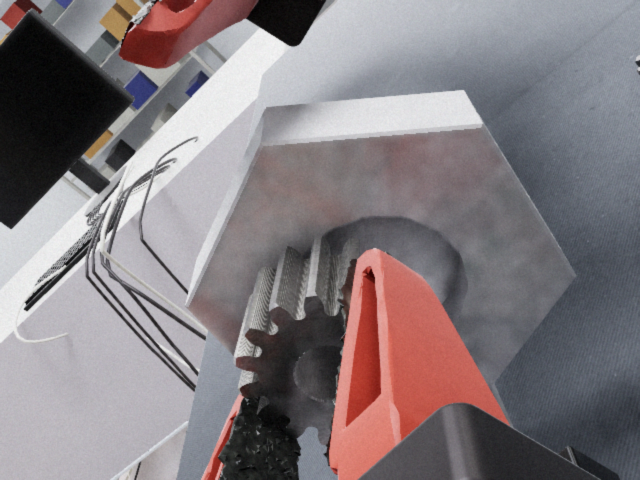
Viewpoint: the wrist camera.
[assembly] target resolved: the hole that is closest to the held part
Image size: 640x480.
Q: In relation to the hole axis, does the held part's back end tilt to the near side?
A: Yes
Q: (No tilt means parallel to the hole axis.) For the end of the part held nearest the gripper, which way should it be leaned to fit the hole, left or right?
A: right
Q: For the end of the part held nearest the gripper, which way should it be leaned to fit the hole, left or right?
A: right
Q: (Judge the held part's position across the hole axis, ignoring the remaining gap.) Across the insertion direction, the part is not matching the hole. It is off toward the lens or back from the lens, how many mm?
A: Back from the lens, 0.8 mm.
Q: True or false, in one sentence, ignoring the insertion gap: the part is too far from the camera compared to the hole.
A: True, it is too far from the camera.
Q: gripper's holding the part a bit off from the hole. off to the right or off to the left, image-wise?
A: to the left
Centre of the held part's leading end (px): (334, 309)
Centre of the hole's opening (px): (379, 292)
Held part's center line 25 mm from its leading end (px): (329, 373)
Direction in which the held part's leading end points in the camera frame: [0.06, -0.47, 0.88]
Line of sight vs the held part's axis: 34 degrees
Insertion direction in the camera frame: [-0.02, -0.51, 0.86]
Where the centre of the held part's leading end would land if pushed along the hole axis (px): (333, 299)
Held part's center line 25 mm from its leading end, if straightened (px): (337, 376)
